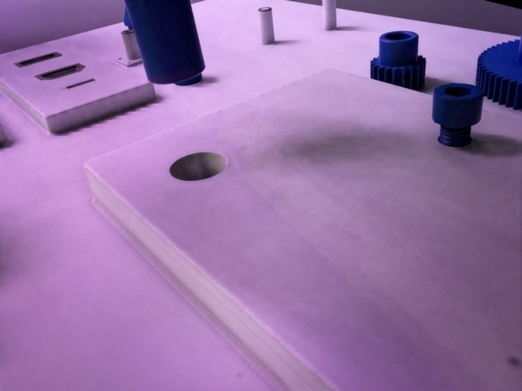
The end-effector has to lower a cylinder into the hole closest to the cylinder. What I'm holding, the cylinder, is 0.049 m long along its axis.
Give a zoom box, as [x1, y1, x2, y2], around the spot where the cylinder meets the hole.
[80, 0, 330, 250]
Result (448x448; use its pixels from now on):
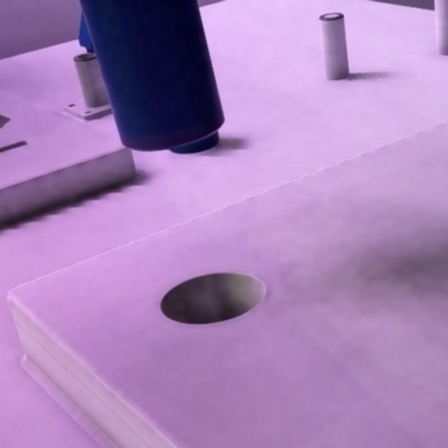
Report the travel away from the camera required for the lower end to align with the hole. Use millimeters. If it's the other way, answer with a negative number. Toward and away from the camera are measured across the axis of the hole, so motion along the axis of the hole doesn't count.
-3.7
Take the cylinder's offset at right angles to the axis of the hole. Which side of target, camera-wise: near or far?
Far.
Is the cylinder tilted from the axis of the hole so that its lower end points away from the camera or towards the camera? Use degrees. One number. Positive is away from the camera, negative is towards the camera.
-1
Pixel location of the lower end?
[173, 132]
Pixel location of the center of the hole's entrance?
[213, 296]
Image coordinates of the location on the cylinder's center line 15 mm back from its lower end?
[147, 31]
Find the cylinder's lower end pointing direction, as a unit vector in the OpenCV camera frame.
[0.17, 0.84, 0.52]
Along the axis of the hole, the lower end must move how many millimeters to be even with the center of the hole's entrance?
26.4 mm
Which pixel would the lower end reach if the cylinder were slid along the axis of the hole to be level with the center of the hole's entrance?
[205, 287]
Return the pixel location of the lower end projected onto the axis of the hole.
[181, 139]
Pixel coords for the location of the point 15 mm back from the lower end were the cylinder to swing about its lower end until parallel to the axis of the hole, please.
[153, 30]
